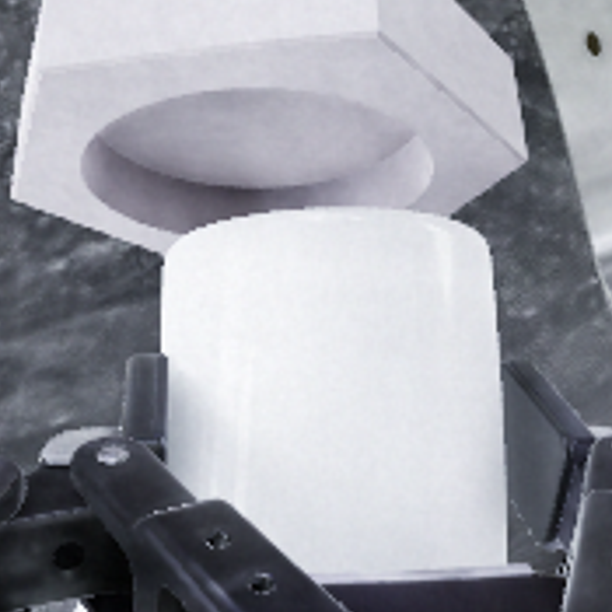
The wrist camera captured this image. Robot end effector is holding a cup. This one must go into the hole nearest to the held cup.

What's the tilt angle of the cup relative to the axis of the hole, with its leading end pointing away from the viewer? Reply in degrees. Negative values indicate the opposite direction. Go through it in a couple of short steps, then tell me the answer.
If it were straight, the cup would be seen about 70° from end-on
It's seen about 76° from end-on
Its back end leans 76 - 70 = 6° away from the viewer, so its leading end points toward the viewer
Answer: -6
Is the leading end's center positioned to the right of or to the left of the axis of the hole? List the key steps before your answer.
Leading end at [326, 250], hole at [256, 179]
Gap along the axis ≈ 10.7 mm
Pushed straight in, it lands at [325, 202]
Its miss has a component of 68.3 px to the right
Scale that way ≈ 4.92 px/mm
Offset = 68.3 / 4.92 = 13.9 mm
Answer: right
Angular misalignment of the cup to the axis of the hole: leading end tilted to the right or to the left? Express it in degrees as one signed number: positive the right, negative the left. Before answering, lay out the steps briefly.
Leading end at [326, 250]
50 mm back along its center line: [330, 498]
If it were straight, that would be at [327, 498]
The difference has a component of 4.4 px to the right
At about 5.13 px/mm, that's 4.4 / 5.13 = 0.9 mm
Its back end leans asin(0.9 / 50) = 1° that way, so its leading end points to the left
Answer: -1
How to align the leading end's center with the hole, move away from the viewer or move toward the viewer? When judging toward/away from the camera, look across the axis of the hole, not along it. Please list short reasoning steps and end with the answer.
Leading end at [326, 250], hole at [256, 179]
Gap along the axis ≈ 10.7 mm
Pushed straight in, it lands at [325, 202]
Its miss has a component of 24.1 px away from the viewer
Scale that way ≈ 2.03 px/mm
Offset = 24.1 / 2.03 = 11.9 mm
Answer: toward
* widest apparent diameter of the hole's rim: 352 px
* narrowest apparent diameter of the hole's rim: 154 px
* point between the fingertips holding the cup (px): [328, 389]
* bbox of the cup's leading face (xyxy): [167, 203, 485, 283]
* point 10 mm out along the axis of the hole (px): [256, 226]
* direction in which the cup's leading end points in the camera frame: [0.01, -0.98, 0.19]
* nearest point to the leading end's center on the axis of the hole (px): [256, 229]
